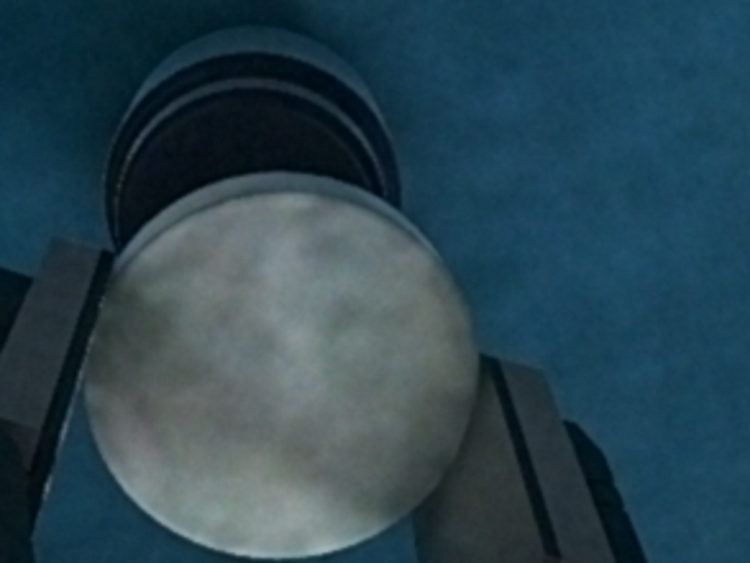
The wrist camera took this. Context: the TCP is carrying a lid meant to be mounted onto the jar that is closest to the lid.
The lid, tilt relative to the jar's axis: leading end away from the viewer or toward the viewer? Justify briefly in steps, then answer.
Leading end at [278, 352]
10 mm back along its center line: [283, 385]
If it were straight, that would be at [279, 393]
The difference has a component of 7.7 px toward the viewer
At about 8.92 px/mm, that's 7.7 / 8.92 = 0.9 mm
Its tail end leans asin(0.9 / 10) = 5° that way, so its leading end points away from the viewer
So: away
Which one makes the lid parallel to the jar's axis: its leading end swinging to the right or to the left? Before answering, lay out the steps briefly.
Leading end at [278, 352]
10 mm back along its center line: [283, 385]
If it were straight, that would be at [279, 393]
The difference has a component of 3.9 px to the right
At about 10.04 px/mm, that's 3.9 / 10.04 = 0.4 mm
Its tail end leans asin(0.4 / 10) = 2° that way, so its leading end points to the left
So: right
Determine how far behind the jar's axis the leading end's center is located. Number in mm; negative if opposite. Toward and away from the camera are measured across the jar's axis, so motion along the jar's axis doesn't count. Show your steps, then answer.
Leading end at [278, 352], jar at [251, 225]
Gap along the axis ≈ 26.0 mm
Pushed straight on, it lands at [276, 268]
Its miss has a component of 42.8 px away from the viewer
Scale that way ≈ 7.46 px/mm
Offset = 42.8 / 7.46 = 5.7 mm
So: 5.7
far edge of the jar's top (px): [250, 351]
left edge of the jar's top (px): [114, 223]
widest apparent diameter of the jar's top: 273 px
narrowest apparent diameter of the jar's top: 255 px
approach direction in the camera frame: [0.02, -0.17, 0.99]
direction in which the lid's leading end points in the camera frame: [-0.02, -0.09, 1.00]
